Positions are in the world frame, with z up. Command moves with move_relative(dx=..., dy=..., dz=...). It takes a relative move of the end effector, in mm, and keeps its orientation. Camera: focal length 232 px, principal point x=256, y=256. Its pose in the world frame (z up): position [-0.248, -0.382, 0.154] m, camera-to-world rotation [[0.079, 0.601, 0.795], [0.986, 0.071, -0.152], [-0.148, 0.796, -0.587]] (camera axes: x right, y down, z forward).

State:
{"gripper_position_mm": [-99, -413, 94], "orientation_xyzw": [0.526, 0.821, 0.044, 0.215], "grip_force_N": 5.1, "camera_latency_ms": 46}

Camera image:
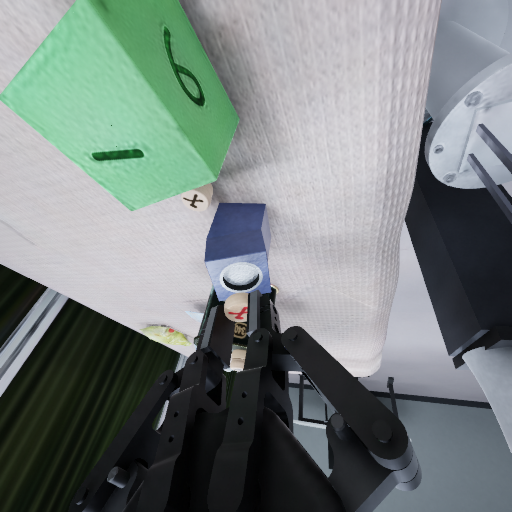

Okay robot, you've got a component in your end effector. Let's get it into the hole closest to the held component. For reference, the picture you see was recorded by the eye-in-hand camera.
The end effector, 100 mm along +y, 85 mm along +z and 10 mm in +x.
move_relative(dx=10, dy=100, dz=85)
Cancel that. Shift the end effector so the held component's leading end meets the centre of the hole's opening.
move_relative(dx=1, dy=-4, dz=-20)
